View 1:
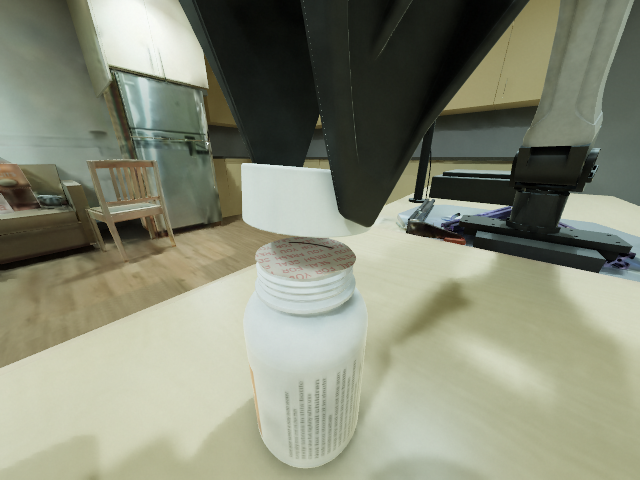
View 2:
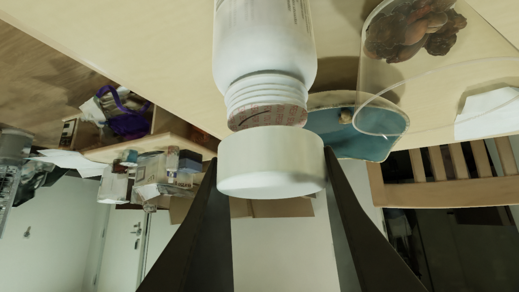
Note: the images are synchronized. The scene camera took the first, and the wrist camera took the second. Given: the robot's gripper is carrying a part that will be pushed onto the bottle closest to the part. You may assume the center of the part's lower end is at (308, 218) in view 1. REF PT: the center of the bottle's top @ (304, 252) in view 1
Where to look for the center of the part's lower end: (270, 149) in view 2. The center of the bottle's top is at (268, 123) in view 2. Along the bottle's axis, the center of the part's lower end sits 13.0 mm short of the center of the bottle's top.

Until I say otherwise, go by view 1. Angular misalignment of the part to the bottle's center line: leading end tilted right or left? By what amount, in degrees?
left, 4°
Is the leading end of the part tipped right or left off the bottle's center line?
left
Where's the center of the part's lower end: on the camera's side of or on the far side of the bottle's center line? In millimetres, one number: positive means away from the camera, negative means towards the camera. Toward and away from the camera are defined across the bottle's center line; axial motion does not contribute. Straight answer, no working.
+0.4
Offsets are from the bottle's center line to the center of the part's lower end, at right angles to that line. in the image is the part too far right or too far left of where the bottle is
too far right
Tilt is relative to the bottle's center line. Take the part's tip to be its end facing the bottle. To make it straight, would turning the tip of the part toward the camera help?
No
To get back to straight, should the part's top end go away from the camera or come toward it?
Toward
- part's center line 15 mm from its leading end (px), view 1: (311, 174)
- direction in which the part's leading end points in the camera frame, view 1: [-0.08, 0.95, 0.31]
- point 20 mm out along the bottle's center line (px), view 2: (270, 166)
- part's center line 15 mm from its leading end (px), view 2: (271, 184)
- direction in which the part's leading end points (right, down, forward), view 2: [-0.03, -0.92, 0.40]
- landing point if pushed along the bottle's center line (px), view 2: (268, 122)
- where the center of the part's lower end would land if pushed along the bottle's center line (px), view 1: (309, 252)
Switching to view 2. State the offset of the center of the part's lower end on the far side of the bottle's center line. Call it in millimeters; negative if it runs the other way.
-1.7
